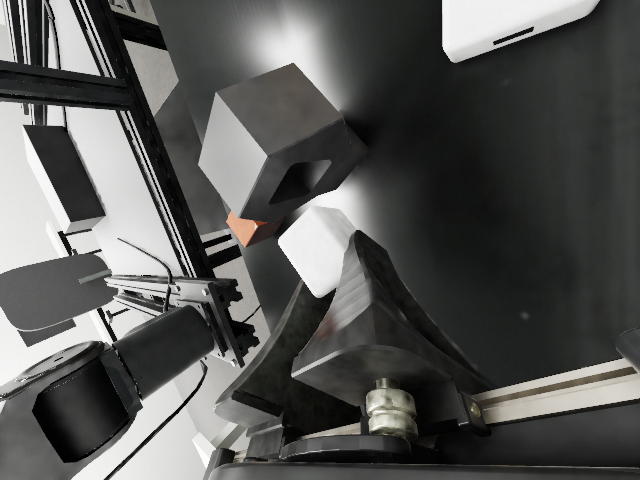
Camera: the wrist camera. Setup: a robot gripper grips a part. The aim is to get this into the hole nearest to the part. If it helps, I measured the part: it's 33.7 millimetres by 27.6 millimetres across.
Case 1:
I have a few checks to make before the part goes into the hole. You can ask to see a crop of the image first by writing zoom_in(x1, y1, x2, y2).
zoom_in(200, 140, 360, 300)
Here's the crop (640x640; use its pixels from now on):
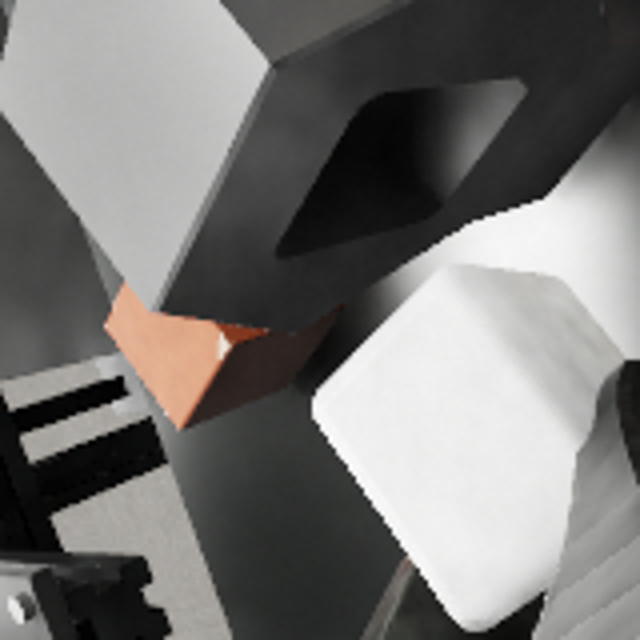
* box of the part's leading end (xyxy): [298, 251, 555, 401]
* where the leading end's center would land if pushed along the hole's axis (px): (346, 215)

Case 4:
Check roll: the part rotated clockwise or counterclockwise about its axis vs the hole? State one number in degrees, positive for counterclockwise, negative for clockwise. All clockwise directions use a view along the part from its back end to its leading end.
-18
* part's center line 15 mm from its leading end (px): (504, 420)
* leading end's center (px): (436, 329)

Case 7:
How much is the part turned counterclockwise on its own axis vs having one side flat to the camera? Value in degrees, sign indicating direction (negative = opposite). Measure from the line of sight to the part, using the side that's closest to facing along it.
23

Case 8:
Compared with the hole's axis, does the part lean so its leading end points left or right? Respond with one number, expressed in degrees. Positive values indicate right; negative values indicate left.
1
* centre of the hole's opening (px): (406, 167)
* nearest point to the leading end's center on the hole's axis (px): (498, 280)
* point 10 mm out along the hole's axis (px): (451, 222)

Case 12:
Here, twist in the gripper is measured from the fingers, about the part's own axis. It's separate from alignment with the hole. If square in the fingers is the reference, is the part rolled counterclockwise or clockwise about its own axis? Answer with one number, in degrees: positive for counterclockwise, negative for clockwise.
-9
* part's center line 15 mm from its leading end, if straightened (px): (507, 419)

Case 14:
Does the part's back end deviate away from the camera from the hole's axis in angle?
no

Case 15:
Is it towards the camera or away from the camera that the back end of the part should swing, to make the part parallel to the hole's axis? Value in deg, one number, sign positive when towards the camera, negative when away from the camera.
-4
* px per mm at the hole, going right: 7.5
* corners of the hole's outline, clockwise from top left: (365, 94), (539, 75), (435, 217), (266, 264)
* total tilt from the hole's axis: 4°
